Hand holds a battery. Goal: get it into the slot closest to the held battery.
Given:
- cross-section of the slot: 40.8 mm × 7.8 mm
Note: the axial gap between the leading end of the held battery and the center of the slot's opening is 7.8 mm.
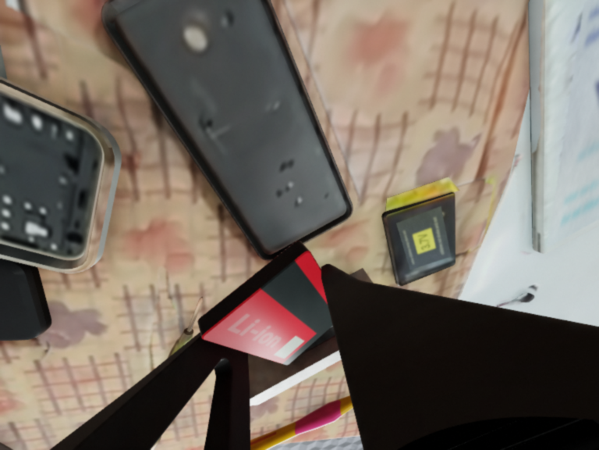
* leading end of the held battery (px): (314, 333)
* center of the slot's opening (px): (323, 332)
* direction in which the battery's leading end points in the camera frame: [0.34, 0.59, 0.74]
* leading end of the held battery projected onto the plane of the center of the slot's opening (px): (318, 336)
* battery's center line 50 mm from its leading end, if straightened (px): (275, 306)

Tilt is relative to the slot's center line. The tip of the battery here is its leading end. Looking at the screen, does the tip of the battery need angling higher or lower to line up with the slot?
Higher

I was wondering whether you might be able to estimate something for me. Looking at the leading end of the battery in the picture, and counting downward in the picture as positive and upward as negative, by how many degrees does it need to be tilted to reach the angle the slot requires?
-2°

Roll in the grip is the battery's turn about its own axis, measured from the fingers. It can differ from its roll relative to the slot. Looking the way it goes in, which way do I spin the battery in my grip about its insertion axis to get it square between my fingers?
Clockwise

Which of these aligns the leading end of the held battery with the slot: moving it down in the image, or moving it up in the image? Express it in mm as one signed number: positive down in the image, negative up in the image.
-1.7

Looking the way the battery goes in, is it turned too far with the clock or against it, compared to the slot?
Against it

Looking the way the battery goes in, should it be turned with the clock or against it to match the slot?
With it
